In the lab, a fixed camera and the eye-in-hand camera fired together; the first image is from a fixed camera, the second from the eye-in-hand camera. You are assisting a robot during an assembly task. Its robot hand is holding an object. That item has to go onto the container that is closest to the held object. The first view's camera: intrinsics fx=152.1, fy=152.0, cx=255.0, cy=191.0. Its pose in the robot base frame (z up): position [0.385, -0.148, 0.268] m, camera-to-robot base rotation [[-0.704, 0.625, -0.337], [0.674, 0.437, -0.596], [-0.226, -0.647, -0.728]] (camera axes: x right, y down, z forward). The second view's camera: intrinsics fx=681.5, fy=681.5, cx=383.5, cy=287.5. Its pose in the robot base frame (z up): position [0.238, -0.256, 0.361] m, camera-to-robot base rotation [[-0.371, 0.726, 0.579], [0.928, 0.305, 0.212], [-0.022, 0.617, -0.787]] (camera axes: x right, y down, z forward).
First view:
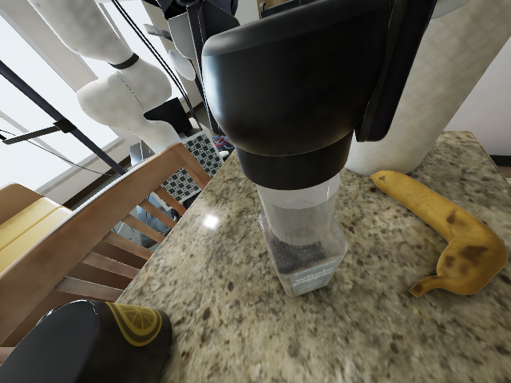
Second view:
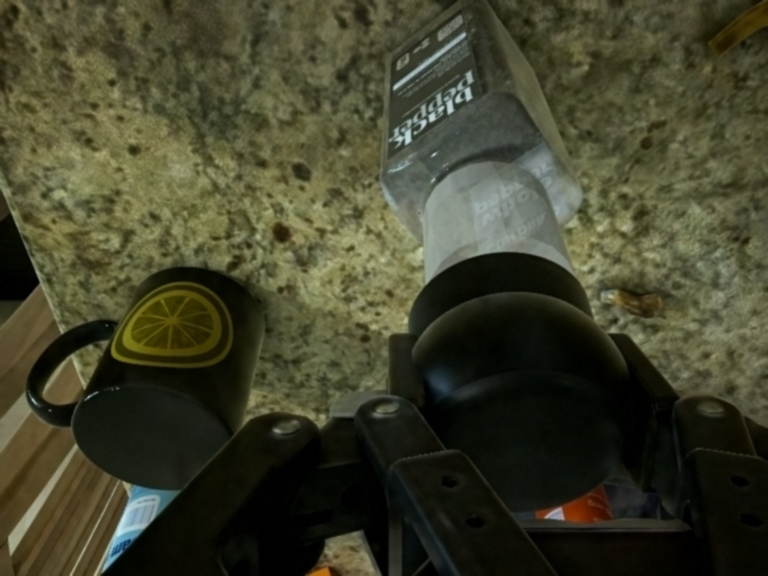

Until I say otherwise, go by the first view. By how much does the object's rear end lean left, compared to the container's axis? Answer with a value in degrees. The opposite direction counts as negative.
-1
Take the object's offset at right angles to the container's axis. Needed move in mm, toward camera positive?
1.9 mm
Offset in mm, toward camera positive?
-1.9 mm
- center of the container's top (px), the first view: [295, 175]
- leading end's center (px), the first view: [289, 152]
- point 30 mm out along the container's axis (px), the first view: [292, 118]
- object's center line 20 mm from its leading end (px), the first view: [287, 107]
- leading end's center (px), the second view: [498, 325]
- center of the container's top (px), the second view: [500, 297]
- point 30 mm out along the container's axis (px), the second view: [514, 373]
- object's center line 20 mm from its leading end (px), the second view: [508, 380]
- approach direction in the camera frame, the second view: [0.02, -0.62, 0.79]
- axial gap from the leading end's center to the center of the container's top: 13.5 mm
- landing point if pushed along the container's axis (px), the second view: [492, 293]
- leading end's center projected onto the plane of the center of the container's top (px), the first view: [291, 173]
